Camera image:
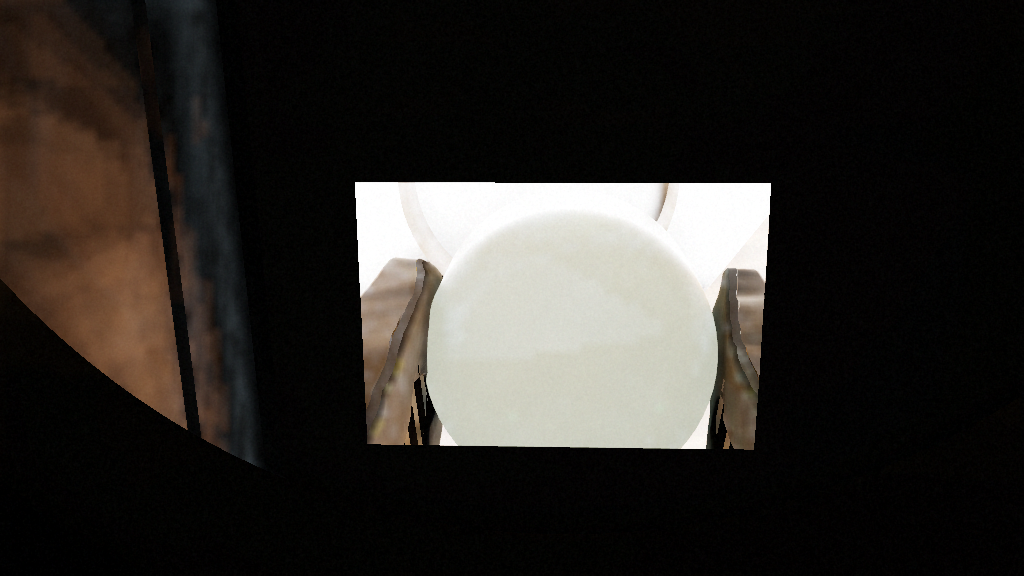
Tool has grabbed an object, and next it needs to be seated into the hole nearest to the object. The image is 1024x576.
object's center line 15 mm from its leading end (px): (569, 347)
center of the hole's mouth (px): (537, 174)

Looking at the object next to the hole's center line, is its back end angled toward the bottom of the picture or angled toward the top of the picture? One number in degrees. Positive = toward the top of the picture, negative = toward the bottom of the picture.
-0.8

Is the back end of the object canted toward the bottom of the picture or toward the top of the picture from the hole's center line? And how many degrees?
down, 0.8°
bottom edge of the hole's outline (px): (537, 313)
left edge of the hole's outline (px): (397, 173)

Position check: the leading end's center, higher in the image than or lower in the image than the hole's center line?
lower

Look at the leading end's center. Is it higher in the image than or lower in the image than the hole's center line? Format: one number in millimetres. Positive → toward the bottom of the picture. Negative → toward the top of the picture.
18.6
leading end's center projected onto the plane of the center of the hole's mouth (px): (568, 314)
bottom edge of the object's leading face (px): (567, 447)
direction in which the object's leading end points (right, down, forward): [0.04, -0.17, 0.98]

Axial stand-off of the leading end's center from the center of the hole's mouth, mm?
Can't tell exactly when looking along the axis: about 1 to 17 mm. A look from the side would help.
